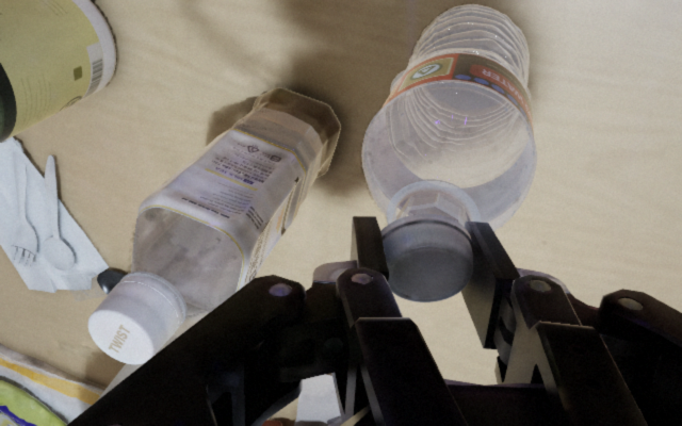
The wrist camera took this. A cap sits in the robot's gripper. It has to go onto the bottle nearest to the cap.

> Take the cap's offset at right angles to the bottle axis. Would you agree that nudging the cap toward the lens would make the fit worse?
Yes
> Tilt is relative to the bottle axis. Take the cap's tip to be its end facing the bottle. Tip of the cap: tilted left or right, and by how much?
Left by 15.5°
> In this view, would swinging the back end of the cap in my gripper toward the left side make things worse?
No
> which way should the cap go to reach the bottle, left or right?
right
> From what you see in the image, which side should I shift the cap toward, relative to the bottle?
The right
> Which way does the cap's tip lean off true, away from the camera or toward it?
Toward
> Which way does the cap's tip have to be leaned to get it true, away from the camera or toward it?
Away
